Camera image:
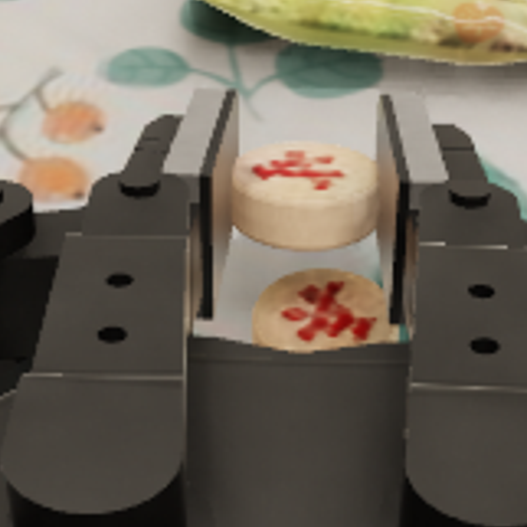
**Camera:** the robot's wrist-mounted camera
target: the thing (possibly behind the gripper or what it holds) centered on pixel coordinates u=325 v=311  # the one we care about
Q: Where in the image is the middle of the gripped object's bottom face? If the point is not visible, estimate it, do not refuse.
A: (304,219)
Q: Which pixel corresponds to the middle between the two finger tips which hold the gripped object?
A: (306,163)
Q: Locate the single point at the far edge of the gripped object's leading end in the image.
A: (307,189)
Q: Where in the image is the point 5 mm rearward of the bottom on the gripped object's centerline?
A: (305,192)
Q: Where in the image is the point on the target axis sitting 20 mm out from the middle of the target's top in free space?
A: (331,219)
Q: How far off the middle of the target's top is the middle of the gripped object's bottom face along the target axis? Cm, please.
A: 1.6 cm
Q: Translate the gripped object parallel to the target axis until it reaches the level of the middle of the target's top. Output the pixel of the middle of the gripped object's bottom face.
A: (302,291)
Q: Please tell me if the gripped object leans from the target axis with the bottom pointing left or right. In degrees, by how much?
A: 1° right
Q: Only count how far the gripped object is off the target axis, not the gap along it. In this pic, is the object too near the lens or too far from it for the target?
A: Too far
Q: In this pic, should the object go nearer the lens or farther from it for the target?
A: Nearer
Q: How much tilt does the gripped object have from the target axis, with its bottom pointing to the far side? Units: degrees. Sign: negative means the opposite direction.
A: -12
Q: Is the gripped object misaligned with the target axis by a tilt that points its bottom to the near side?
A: Yes
